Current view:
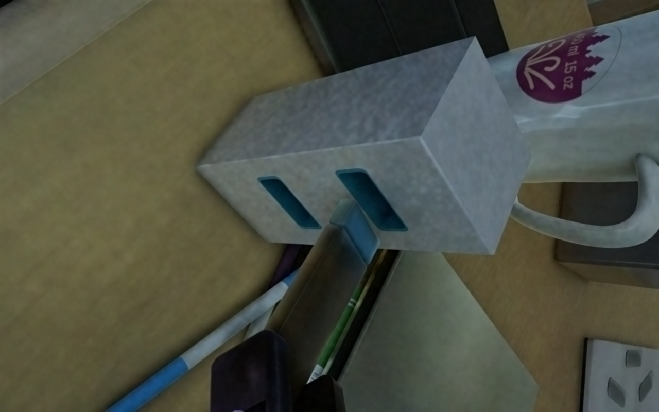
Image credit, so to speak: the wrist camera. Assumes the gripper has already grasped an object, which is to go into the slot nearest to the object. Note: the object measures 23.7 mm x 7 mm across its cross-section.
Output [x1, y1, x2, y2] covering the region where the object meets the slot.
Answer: [160, 110, 450, 400]
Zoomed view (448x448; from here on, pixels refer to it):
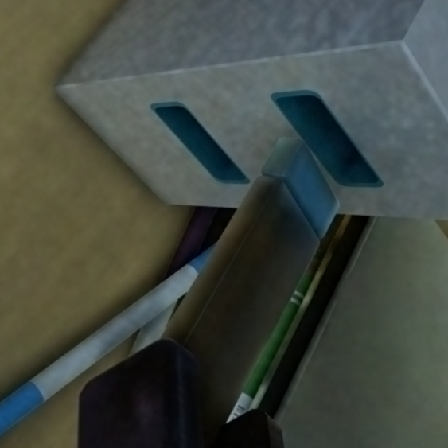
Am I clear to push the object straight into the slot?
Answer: Not yet. Roll the object 11 degrees counterclockwise, as seen from its tail end. Then push it straight in.
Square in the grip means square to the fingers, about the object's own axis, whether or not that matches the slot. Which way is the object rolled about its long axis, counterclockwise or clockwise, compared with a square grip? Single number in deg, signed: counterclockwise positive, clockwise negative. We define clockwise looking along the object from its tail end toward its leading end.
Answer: -11
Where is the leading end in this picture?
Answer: (312, 170)
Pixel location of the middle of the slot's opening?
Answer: (328, 141)
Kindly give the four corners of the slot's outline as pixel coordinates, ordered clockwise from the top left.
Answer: (272, 97), (316, 94), (381, 183), (338, 182)
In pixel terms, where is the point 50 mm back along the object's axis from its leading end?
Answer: (199, 371)
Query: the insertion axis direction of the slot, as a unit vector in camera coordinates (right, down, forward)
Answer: [0.46, -0.75, 0.47]
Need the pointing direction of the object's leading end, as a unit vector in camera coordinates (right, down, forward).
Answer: [0.46, -0.76, 0.47]
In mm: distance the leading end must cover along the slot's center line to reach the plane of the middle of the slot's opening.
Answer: 8.5 mm
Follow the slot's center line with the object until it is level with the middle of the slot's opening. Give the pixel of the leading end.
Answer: (328, 141)
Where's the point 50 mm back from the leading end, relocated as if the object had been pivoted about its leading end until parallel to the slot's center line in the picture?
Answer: (200, 371)
